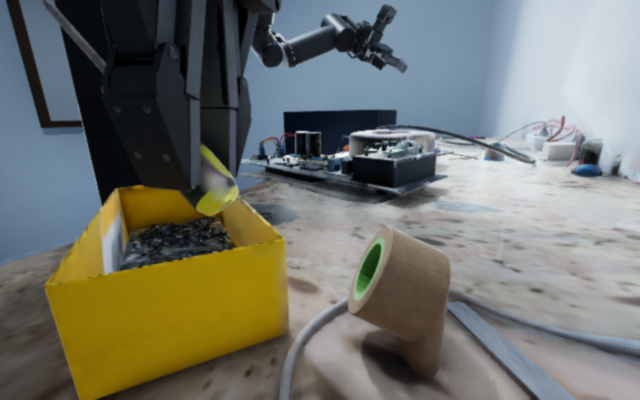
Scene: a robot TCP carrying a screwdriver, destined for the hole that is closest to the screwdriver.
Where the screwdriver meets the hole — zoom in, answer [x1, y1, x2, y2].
[90, 110, 380, 400]
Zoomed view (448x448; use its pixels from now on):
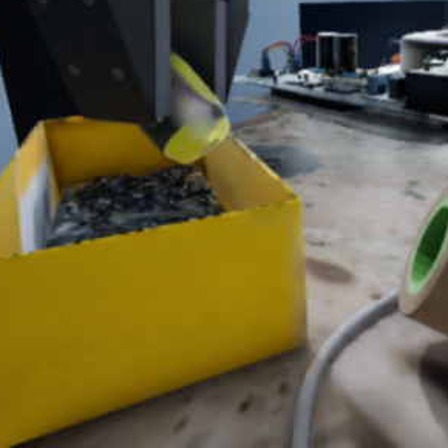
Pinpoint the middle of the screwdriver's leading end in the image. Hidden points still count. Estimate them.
[209, 147]
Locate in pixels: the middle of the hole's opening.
[429, 244]
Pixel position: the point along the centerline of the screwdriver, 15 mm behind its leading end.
[178, 112]
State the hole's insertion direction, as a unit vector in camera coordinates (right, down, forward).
[0.90, 0.43, 0.01]
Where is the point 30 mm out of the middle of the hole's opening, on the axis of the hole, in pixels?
[342, 203]
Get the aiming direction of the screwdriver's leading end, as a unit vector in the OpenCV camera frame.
[0.67, 0.73, -0.08]
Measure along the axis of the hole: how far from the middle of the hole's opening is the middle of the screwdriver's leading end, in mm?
75.5 mm
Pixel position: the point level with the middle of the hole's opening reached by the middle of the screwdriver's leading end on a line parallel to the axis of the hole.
[425, 248]
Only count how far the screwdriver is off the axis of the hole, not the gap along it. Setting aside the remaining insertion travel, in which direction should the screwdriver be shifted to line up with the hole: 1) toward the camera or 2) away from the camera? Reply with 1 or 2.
1
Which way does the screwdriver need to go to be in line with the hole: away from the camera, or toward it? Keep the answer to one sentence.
It needs to go toward the camera.
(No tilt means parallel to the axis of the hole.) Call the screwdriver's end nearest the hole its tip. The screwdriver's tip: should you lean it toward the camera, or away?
away
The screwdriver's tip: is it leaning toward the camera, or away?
toward
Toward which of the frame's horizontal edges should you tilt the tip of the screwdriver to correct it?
Toward the top edge
